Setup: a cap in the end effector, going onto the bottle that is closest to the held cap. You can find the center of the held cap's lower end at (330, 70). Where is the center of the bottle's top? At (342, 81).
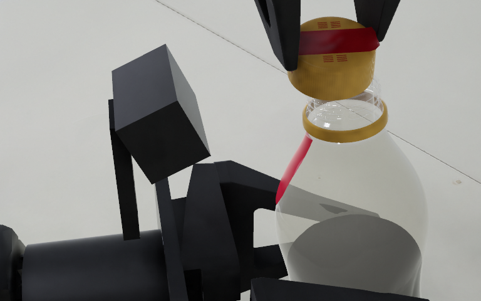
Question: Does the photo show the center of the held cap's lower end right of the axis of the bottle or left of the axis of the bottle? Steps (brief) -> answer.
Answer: Leading end at (330, 70), bottle at (342, 81)
Gap along the axis ≈ 8.1 mm
Pushed straight on, it lands at (331, 91)
Its miss has a component of 11.5 px left
Scale that way ≈ 2.86 px/mm
Offset = 11.5 / 2.86 = 4.0 mm
So: Left
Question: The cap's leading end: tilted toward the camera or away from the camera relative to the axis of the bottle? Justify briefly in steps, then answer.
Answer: If it were straight, the cap would be seen about 61° from end-on
It's seen about 49° from end-on
Its rear end leans 61 - 49 = 12° toward the camera, so its leading end points away from the camera
So: Away
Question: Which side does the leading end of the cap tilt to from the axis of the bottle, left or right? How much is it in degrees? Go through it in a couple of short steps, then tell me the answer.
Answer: Leading end at (330, 70)
10 mm back along its center line: (331, 48)
If it were straight, that would be at (328, 44)
The difference has a component of 3.2 px right
At about 3.01 px/mm, that's 3.2 / 3.01 = 1.1 mm
Its rear end leans asin(1.1 / 10) = 6° that way, so its leading end points left
So: 6° left
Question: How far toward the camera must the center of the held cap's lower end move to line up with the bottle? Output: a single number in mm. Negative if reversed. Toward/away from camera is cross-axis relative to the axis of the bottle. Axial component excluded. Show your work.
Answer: Leading end at (330, 70), bottle at (342, 81)
Gap along the axis ≈ 8.1 mm
Pushed straight on, it lands at (331, 91)
Its miss has a component of 8.5 px toward the camera
Scale that way ≈ 1.43 px/mm
Offset = 8.5 / 1.43 = 5.9 mm
So: -5.9
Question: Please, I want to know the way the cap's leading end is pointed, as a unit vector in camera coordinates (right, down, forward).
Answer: [0.05, 0.67, 0.74]
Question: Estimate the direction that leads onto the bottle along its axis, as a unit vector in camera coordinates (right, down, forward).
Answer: [0.14, 0.81, 0.56]
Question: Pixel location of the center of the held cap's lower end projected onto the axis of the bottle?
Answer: (341, 61)
